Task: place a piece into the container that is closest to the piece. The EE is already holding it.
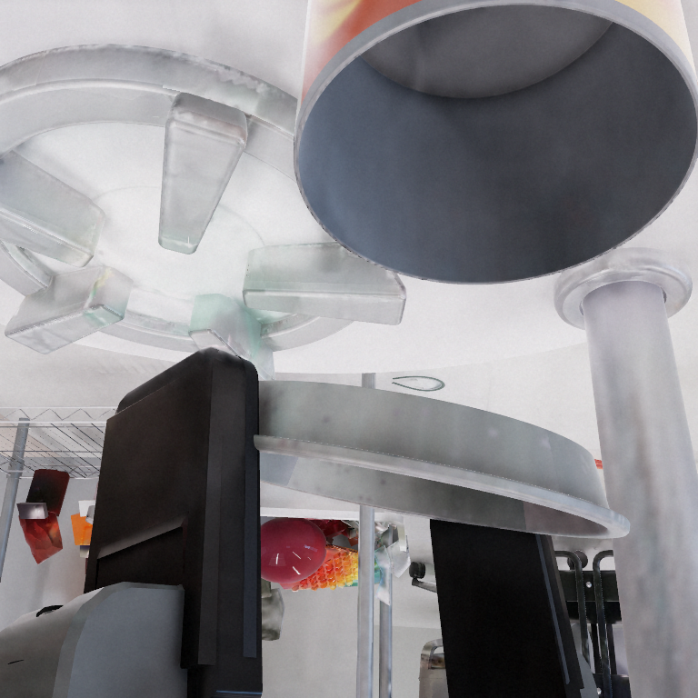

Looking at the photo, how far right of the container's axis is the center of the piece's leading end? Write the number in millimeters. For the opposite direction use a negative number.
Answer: -13.8
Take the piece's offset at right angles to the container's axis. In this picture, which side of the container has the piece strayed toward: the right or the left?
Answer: It has strayed toward the left.
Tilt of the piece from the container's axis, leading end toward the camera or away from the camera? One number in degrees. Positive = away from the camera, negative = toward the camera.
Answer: -11
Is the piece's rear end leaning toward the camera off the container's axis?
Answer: No
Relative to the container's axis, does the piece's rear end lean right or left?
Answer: Left
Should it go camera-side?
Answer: Yes.
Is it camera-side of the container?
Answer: No.
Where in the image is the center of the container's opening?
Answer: (487, 176)
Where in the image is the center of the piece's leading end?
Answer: (398, 434)
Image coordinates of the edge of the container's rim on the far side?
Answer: (479, 283)
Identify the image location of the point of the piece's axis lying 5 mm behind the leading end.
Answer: (393, 467)
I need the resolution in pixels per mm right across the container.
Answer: 6.4
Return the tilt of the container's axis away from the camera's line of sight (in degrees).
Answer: 48 degrees
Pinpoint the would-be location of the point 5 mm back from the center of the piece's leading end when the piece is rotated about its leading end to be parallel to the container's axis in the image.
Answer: (398, 466)
